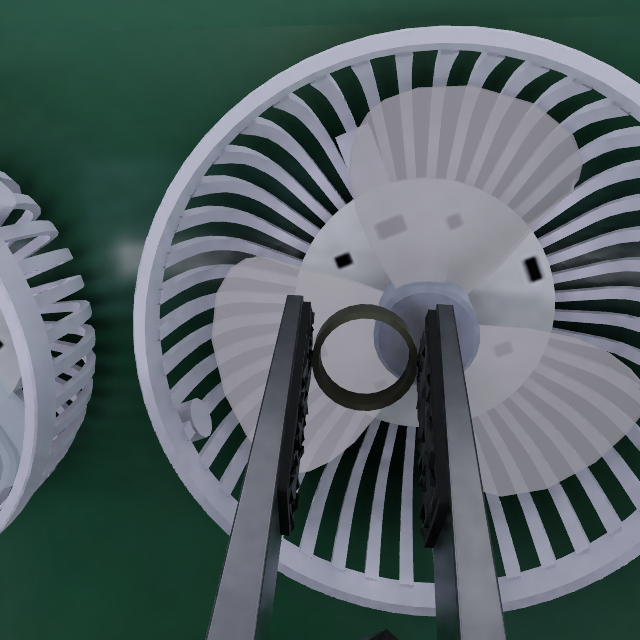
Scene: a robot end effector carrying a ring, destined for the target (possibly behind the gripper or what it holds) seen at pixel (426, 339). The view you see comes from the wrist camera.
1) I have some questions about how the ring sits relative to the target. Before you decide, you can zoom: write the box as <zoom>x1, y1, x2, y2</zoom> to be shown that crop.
<zoom>130, 130, 480, 480</zoom>
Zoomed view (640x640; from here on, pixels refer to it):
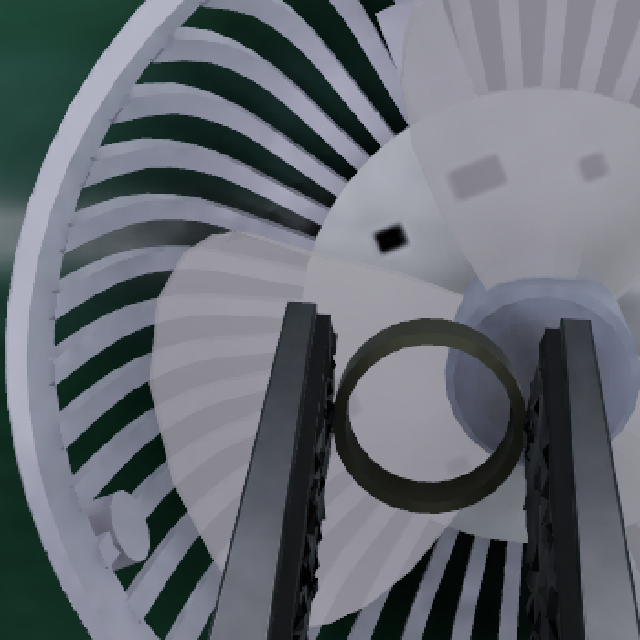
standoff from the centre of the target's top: 7 mm
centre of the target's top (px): (542, 382)
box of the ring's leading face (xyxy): [336, 318, 522, 492]
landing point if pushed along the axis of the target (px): (431, 393)
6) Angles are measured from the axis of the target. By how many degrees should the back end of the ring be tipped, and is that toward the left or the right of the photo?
3.7°, toward the left.
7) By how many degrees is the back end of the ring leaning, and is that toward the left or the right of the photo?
3.7°, toward the right.
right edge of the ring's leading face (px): (523, 410)
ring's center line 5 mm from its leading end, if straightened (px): (427, 418)
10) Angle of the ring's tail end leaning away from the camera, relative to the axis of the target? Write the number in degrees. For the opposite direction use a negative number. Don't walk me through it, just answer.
1.3
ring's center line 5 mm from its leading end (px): (429, 419)
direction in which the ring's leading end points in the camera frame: [0.07, -0.30, 0.95]
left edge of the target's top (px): (448, 378)
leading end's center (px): (429, 407)
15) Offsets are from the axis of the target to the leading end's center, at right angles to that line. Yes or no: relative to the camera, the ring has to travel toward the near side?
Yes
